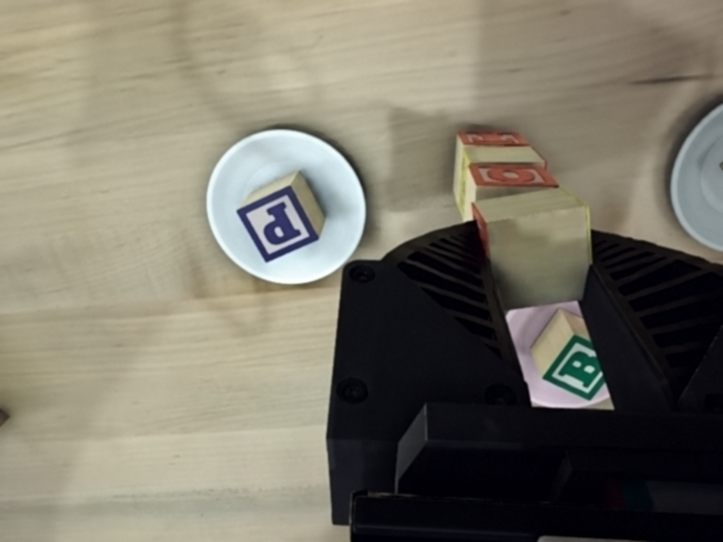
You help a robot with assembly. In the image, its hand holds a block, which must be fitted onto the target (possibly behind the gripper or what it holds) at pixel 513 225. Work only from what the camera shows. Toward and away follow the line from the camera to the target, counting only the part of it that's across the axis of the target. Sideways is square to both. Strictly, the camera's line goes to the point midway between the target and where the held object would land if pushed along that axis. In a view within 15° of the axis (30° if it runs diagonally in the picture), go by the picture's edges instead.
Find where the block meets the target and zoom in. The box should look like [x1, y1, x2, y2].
[390, 130, 570, 310]
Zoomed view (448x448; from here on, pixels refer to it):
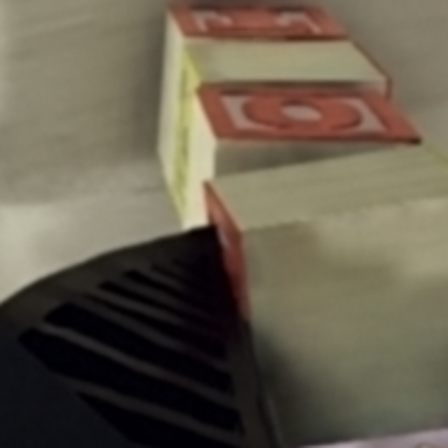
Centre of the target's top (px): (308, 237)
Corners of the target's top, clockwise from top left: (214, 132), (424, 136), (397, 336), (198, 331)
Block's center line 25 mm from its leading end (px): (366, 317)
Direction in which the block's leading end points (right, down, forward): [0.04, -0.31, 0.95]
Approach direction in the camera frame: [0.06, -0.39, 0.92]
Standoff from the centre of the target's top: 11.8 mm
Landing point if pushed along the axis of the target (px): (308, 236)
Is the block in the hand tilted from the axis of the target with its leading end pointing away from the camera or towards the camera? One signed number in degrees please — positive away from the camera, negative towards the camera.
4
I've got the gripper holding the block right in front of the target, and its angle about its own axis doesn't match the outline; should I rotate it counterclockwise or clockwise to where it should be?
Rotate it 10° clockwise.
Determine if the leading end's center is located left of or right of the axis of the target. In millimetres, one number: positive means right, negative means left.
0.1
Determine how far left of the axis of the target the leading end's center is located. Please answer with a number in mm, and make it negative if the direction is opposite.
-0.1
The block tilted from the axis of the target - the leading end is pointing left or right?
Left
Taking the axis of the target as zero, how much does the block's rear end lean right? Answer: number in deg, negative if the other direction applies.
3
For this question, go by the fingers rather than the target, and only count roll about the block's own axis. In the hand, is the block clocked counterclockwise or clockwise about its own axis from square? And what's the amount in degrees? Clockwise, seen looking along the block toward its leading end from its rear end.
Counterclockwise, 11°
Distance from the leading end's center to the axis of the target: 0.1 mm
